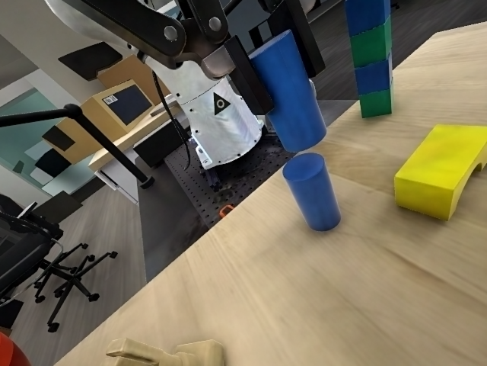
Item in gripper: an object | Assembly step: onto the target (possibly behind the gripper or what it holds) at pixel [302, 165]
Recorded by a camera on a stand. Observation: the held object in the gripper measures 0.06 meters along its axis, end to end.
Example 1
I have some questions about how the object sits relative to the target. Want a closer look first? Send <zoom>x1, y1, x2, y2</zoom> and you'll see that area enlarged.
<zoom>170, 30, 370, 230</zoom>
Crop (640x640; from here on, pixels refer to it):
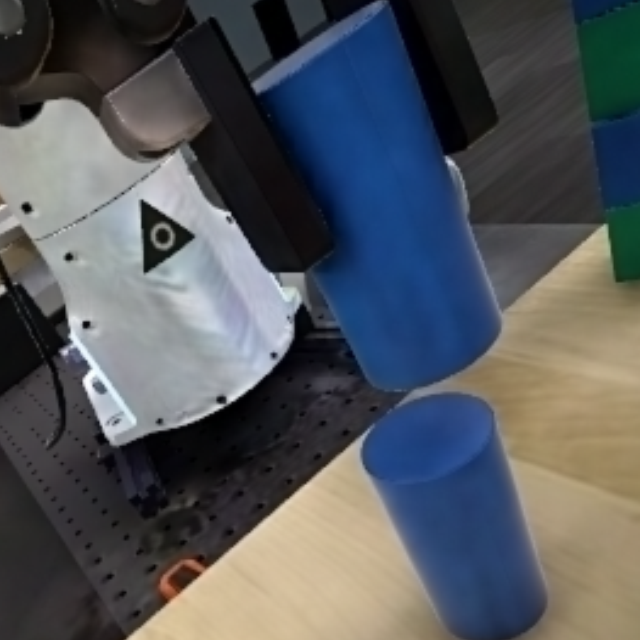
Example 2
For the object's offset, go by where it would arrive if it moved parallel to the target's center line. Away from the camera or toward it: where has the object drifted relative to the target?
Away from it
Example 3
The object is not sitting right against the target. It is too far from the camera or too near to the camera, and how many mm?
Too far from the camera, by 8.4 mm.
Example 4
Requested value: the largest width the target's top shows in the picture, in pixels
141
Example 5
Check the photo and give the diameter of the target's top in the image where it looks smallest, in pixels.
81
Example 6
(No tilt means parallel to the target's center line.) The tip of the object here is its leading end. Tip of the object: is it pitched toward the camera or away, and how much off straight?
Toward, 2°
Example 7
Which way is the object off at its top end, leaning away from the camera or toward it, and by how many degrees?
Away from the camera, 2°
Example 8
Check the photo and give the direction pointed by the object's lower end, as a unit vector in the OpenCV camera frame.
[0.51, 0.69, 0.51]
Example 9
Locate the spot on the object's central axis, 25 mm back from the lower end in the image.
(384, 242)
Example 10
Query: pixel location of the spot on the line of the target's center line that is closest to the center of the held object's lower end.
(403, 381)
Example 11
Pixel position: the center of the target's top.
(424, 434)
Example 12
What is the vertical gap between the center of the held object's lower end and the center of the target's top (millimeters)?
14.7
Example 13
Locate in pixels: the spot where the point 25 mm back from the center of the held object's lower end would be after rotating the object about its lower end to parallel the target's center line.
(393, 239)
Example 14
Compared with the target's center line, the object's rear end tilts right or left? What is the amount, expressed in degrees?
4 deg left
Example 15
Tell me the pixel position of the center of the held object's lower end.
(431, 347)
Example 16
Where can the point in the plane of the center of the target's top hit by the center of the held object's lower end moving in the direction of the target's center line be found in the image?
(450, 400)
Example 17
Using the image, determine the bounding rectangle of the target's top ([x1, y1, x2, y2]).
[359, 391, 494, 482]
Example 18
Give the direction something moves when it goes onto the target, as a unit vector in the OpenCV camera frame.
[0.46, 0.69, 0.55]
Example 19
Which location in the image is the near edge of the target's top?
(438, 476)
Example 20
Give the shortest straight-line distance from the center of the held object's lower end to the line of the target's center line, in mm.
11.3
